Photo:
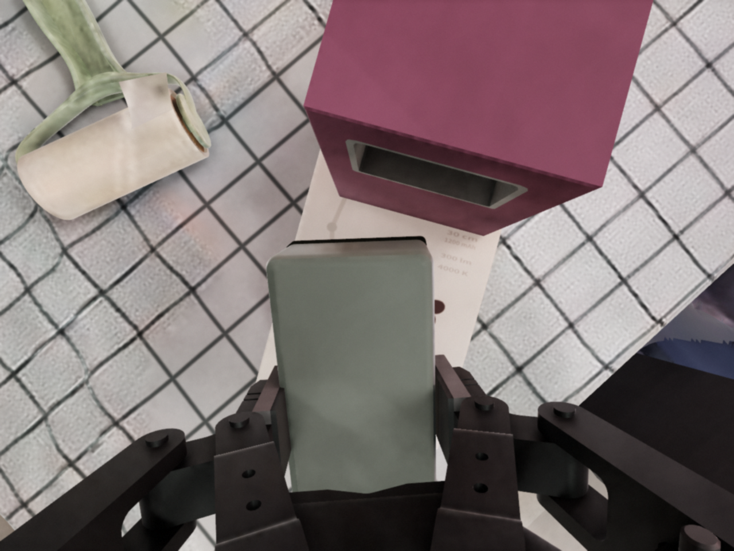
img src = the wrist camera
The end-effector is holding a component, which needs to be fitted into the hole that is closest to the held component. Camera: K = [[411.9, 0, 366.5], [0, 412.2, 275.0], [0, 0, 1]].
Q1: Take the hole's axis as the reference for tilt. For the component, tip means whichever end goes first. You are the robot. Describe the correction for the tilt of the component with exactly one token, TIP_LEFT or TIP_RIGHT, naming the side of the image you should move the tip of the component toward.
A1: TIP_RIGHT

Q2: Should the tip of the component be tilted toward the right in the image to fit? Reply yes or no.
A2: yes

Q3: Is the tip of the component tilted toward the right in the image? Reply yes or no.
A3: no

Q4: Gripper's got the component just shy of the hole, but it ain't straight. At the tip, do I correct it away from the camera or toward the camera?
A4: Away

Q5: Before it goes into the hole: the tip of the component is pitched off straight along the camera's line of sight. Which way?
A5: Toward the lens

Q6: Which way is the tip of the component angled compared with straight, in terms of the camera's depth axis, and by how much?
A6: Toward the camera, 17°

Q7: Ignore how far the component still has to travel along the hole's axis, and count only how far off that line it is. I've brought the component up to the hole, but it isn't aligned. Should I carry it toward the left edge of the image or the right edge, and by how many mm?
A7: The right edge, 18.0 mm

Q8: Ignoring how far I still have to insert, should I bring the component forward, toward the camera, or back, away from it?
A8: I should bring it back.
